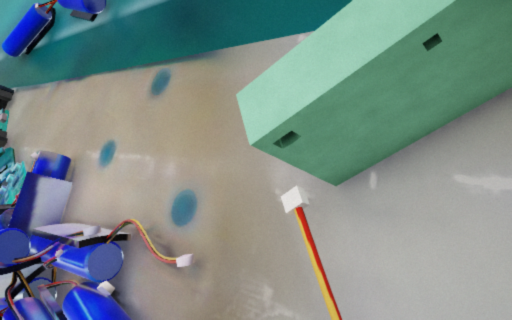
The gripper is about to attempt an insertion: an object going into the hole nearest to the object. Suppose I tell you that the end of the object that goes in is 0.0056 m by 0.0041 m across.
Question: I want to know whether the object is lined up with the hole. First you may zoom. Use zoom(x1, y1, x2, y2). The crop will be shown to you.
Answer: zoom(190, 50, 460, 320)
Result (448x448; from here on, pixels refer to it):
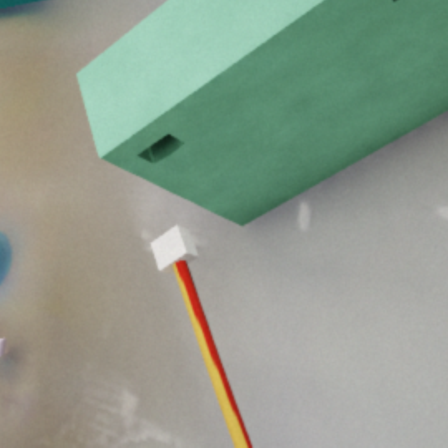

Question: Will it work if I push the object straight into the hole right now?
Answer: Not yet. Swing the object's back end 7.1° away from the camera, pivoting on its leading end. Twist it 3.3° clockwise, as seen from its back end. Move the object 2.8 mm right and 6.4 mm towards the camera. Then push it straight in.

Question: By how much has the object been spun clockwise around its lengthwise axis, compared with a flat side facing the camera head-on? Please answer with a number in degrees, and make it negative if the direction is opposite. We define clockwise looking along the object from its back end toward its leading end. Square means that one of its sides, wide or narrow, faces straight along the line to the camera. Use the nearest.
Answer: -32.8

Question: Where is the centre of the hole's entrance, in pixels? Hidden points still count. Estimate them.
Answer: [161, 149]

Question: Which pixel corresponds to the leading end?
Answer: [170, 236]

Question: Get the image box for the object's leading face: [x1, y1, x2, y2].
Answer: [150, 223, 191, 248]

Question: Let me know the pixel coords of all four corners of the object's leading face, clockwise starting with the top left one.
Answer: [150, 241], [176, 223], [191, 230], [164, 248]

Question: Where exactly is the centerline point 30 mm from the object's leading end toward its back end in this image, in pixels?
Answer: [223, 427]

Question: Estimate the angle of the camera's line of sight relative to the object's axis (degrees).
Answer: 56.9°

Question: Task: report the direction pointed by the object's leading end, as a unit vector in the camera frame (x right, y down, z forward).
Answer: [-0.17, -0.76, 0.63]

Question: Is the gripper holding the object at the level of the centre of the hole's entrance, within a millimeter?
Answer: No

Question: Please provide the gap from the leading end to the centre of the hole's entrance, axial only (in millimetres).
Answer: 11.7 mm

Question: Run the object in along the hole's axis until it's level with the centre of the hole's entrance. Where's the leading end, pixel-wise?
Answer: [151, 175]
